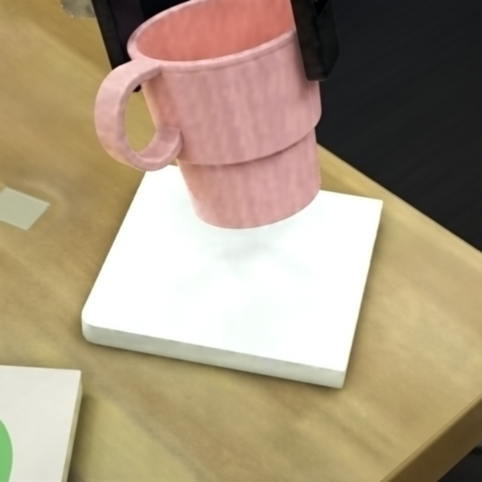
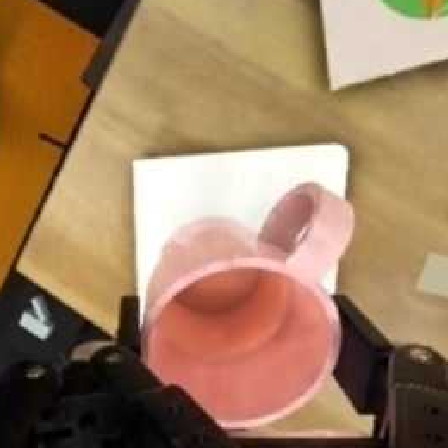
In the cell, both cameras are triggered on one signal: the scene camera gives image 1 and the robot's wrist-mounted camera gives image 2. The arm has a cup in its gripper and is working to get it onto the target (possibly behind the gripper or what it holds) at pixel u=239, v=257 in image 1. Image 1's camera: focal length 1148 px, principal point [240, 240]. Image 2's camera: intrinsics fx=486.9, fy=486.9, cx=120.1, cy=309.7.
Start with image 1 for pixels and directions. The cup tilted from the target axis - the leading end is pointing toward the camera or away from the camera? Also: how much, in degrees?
Toward, 12 deg
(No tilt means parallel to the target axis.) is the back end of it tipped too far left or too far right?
left
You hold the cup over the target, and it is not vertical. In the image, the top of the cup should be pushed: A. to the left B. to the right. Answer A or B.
B
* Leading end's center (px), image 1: [256, 195]
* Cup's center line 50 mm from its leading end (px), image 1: [228, 67]
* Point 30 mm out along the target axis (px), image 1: [244, 198]
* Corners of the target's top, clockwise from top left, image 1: [147, 157], [383, 200], [349, 376], [76, 321]
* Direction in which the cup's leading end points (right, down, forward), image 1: [0.20, 0.84, 0.51]
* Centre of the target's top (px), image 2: [230, 251]
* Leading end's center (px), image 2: [210, 268]
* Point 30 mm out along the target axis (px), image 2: [221, 265]
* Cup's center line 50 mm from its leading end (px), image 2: [230, 326]
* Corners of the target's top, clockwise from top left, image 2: [129, 156], [349, 142], [333, 347], [139, 334]
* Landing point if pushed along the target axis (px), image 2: [221, 253]
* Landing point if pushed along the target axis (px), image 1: [251, 257]
